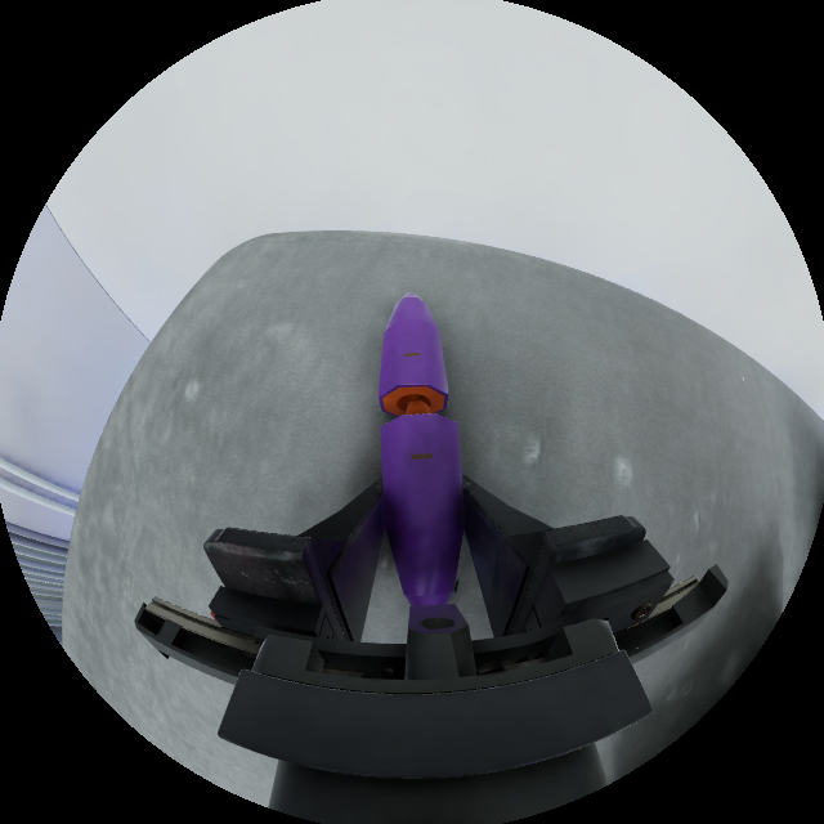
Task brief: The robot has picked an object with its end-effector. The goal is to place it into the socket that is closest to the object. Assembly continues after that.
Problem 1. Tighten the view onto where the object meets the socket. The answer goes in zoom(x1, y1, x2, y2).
zoom(370, 330, 500, 460)
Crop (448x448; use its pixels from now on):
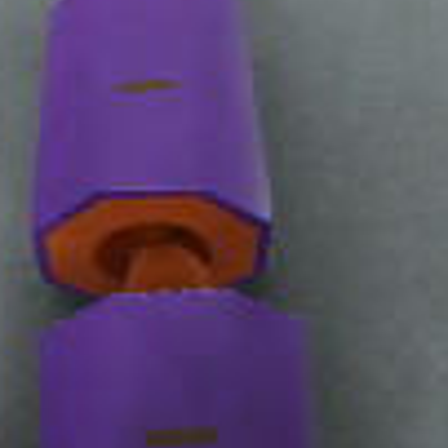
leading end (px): x=165, y=251
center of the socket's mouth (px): x=152, y=253
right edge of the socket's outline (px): x=210, y=252
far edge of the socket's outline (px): x=153, y=280
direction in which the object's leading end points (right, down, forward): [-0.04, -0.88, 0.47]
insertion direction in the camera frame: [-0.02, -0.89, 0.46]
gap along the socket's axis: 2.2 mm
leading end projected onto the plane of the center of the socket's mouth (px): x=165, y=237
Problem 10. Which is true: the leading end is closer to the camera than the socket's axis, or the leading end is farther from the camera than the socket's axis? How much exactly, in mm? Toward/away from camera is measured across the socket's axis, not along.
closer, 4.5 mm
